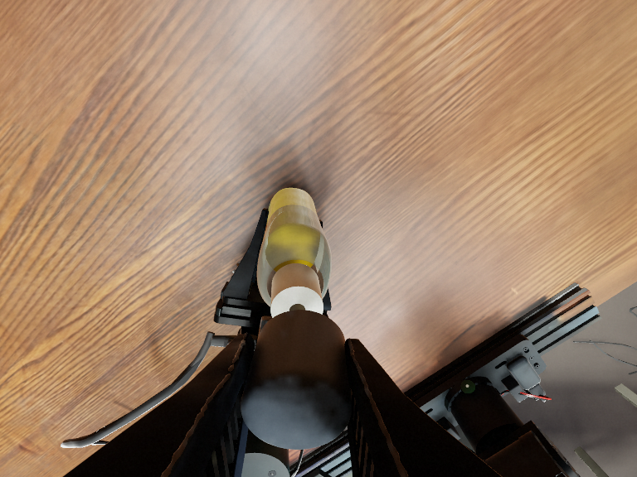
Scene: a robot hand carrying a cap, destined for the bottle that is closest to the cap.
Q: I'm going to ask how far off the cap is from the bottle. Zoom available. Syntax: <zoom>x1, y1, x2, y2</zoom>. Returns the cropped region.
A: <zoom>170, 207, 440, 477</zoom>
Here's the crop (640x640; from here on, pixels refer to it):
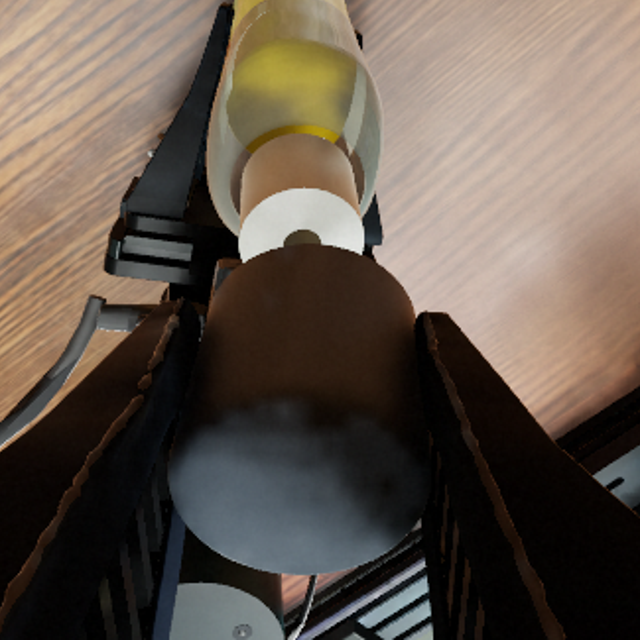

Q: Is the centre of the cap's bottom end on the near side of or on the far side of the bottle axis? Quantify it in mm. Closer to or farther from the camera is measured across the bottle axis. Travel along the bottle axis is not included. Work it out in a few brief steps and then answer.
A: Leading end at (312, 331), bottle at (302, 245)
Gap along the axis ≈ 35.1 mm
Pushed straight on, it lands at (303, 207)
Its miss has a component of 37.5 px to the near side
Scale that way ≈ 4.13 px/mm
Offset = 37.5 / 4.13 = 9.1 mm
So: near side, 9.1 mm

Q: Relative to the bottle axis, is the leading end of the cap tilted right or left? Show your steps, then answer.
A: Leading end at (312, 331)
20 mm back along its center line: (302, 446)
If it were straight, that would be at (320, 445)
The difference has a component of 18.0 px left
At about 8.03 px/mm, that's 18.0 / 8.03 = 2.2 mm
Its tail end leans asin(2.2 / 20) = 6° that way, so its leading end points right
So: right

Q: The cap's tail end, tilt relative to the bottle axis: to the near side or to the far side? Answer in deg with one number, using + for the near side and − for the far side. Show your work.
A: If it were straight, the cap would be seen about 42° from end-on
It's seen about 42° from end-on
Its tail end leans 42 - 42 = 0°
So: 0

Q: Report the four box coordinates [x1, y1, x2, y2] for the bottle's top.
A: [239, 191, 364, 296]

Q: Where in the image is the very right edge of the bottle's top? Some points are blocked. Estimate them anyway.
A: (365, 239)

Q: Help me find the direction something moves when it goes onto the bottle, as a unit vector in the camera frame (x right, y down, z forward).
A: [-0.11, -0.36, 0.93]

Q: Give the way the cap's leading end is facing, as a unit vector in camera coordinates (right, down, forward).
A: [0.00, -0.36, 0.93]

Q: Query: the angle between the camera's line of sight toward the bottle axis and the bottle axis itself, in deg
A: 35°
